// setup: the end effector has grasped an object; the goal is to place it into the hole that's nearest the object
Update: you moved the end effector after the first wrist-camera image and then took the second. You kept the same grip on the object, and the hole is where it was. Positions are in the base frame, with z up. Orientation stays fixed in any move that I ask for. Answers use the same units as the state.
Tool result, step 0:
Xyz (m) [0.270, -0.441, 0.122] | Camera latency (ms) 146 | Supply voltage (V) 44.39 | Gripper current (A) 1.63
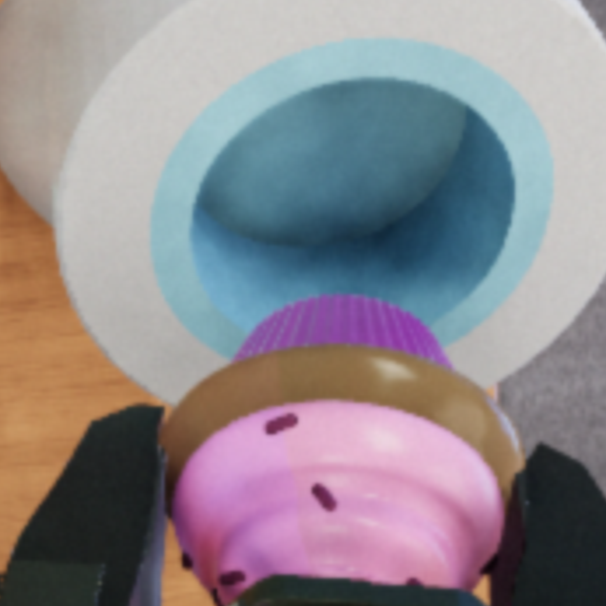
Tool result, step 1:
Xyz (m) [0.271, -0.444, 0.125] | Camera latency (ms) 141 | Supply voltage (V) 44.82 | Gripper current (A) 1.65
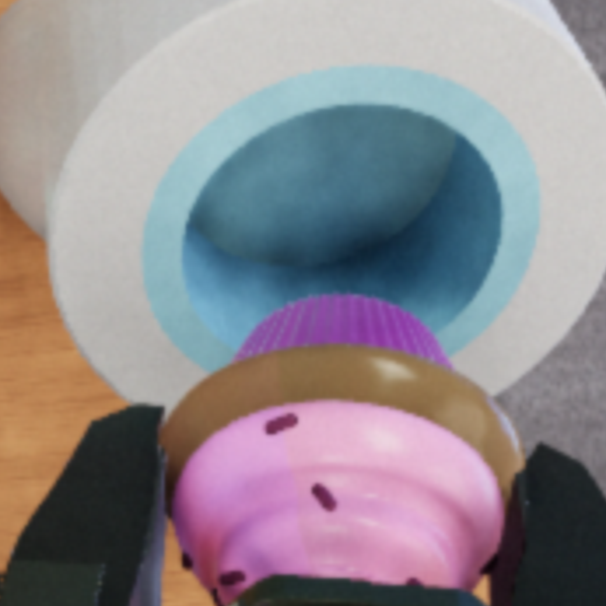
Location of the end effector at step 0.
[0.270, -0.441, 0.122]

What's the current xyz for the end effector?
[0.271, -0.444, 0.125]
